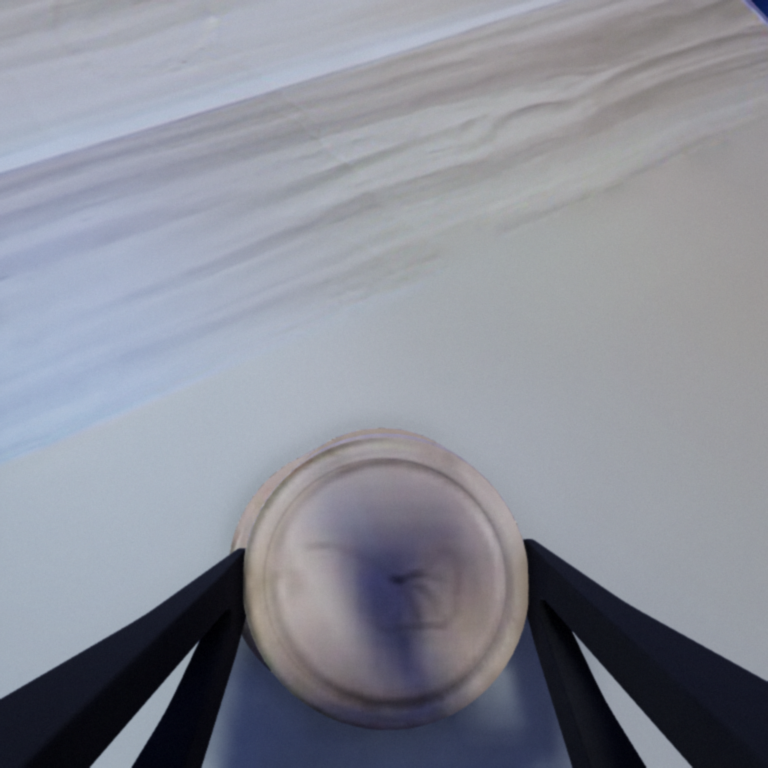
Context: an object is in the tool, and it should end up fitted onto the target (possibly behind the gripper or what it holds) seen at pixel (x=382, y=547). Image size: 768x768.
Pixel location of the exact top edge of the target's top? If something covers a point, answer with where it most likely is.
[382, 426]

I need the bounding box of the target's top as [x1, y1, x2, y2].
[260, 427, 501, 689]

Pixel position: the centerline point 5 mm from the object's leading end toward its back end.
[384, 575]

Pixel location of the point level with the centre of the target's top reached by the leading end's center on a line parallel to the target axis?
[383, 559]

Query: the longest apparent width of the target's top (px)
263 px

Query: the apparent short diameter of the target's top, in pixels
241 px

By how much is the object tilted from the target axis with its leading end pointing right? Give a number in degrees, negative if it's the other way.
4

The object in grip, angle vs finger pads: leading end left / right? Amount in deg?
Right, 1°

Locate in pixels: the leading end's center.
[385, 567]

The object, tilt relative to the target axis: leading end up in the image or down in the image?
Up

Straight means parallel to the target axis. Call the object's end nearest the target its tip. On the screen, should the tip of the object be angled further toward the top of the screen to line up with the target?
No

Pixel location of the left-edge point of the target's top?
[258, 549]

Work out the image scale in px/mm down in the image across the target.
3.3

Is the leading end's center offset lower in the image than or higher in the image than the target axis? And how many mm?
Lower, 3.5 mm

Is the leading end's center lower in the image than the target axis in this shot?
Yes
